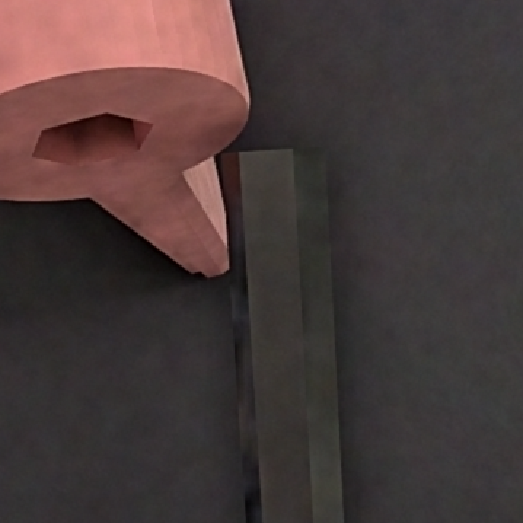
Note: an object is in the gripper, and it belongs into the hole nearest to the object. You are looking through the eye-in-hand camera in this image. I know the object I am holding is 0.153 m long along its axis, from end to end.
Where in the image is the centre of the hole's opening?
(92, 140)
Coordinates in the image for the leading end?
(272, 150)
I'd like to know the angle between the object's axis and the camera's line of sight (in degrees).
89.5°
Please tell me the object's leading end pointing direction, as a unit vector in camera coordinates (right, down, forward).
[-0.06, -0.97, -0.23]
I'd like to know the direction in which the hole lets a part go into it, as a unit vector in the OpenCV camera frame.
[-0.20, -0.97, 0.11]
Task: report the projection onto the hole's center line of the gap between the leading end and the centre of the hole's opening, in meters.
0.0018 m
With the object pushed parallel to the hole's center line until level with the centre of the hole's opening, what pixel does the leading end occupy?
(266, 118)
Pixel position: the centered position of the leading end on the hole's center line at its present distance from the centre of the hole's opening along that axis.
(98, 173)
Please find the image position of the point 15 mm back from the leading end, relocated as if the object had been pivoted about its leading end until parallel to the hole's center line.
(331, 425)
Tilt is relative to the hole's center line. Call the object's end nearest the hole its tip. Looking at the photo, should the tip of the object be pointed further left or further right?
It should be pointed further left.
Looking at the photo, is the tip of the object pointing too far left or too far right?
It's pointing too far right.
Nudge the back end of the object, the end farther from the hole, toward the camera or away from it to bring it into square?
Toward the camera
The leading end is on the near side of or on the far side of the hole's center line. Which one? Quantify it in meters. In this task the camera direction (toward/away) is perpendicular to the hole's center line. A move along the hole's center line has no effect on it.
far side, 0.0016 m
